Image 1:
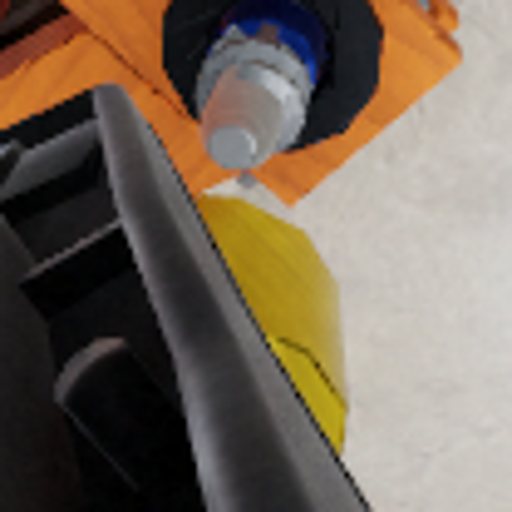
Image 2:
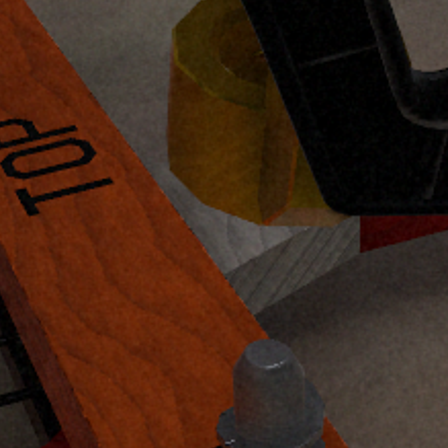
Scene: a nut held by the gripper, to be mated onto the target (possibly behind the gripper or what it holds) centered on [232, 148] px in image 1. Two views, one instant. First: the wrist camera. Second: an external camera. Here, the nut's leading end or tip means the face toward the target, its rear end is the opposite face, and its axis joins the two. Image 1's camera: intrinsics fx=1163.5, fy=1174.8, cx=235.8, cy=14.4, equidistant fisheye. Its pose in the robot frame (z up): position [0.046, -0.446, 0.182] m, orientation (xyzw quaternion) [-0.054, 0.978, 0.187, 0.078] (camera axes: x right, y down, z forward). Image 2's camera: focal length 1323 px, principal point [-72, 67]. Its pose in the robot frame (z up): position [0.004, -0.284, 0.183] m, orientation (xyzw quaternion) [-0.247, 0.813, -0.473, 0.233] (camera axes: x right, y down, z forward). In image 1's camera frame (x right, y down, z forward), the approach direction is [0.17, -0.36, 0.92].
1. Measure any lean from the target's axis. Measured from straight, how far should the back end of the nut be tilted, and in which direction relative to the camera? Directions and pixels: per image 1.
2°, toward the camera

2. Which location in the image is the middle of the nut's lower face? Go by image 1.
[196, 306]

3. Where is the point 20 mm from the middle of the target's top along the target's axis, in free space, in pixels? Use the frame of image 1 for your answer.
[189, 259]

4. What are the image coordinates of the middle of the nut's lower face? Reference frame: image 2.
[276, 156]

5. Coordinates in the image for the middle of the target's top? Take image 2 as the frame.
[267, 352]

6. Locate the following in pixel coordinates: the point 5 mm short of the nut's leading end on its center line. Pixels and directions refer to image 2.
[280, 117]

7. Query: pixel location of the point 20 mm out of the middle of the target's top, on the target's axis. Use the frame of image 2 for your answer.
[261, 203]

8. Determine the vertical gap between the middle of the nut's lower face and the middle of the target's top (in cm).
2.63 cm

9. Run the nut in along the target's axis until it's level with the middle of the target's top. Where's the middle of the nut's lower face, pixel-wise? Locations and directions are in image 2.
[282, 358]

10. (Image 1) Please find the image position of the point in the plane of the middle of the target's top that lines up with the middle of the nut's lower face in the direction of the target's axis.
[250, 152]

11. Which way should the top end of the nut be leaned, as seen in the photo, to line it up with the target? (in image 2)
Left

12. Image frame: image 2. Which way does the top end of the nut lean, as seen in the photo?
Right
